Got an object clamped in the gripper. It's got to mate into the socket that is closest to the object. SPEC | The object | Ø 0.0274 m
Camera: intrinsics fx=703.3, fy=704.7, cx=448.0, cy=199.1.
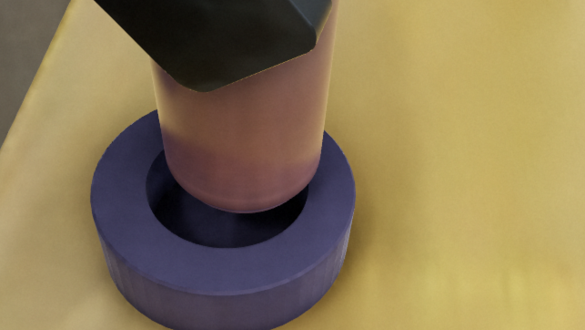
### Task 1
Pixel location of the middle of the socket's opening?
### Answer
(229, 183)

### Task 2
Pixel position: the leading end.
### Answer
(245, 160)

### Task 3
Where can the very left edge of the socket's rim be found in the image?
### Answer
(145, 184)

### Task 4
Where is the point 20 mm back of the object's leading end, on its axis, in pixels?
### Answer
(243, 87)

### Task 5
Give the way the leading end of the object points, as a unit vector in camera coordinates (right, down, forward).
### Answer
[-0.22, 0.55, 0.80]

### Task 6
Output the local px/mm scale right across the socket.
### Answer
5.7

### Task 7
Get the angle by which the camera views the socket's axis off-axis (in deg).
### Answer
38.5 degrees

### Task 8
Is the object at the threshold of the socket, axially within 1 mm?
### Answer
Yes

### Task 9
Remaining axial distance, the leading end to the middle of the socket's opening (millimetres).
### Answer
1.0 mm

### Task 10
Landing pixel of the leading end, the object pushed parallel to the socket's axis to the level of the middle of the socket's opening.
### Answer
(245, 163)

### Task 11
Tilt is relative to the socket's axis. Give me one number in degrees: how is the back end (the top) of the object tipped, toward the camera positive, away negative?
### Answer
+3.7°

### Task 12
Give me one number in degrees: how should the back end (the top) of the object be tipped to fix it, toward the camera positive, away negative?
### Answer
-3.7°

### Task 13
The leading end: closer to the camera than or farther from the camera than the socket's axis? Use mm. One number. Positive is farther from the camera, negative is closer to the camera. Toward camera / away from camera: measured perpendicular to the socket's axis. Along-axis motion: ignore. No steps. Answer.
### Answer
4.7

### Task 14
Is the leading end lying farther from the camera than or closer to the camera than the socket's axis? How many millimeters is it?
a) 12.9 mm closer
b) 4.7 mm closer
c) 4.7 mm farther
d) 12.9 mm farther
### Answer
c

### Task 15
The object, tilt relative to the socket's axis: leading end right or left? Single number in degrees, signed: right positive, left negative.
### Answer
0.4
